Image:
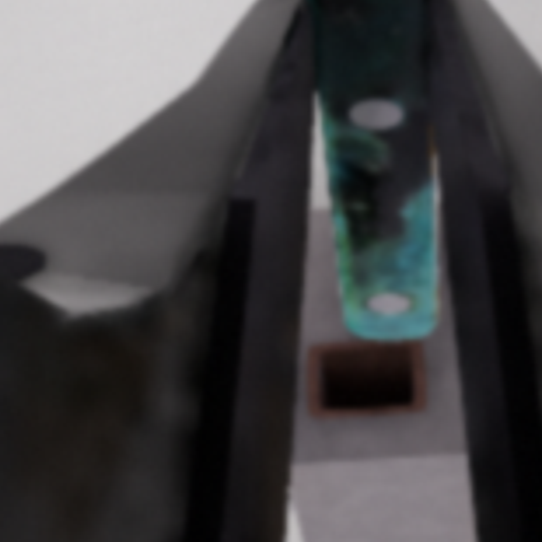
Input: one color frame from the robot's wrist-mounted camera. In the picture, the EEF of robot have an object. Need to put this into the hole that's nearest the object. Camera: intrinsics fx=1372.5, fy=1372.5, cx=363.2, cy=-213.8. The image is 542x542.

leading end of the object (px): (392, 317)
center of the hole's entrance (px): (366, 377)
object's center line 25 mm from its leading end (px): (386, 232)
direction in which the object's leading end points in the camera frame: [0.04, 0.71, 0.70]
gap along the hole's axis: 24.0 mm
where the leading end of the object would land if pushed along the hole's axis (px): (397, 387)

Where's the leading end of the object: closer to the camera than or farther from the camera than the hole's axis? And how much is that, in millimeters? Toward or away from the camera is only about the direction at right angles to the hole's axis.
1.9 mm closer

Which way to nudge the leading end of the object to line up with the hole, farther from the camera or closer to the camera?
farther

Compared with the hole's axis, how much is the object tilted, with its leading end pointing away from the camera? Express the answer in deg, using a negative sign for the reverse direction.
1
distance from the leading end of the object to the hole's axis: 5.0 mm
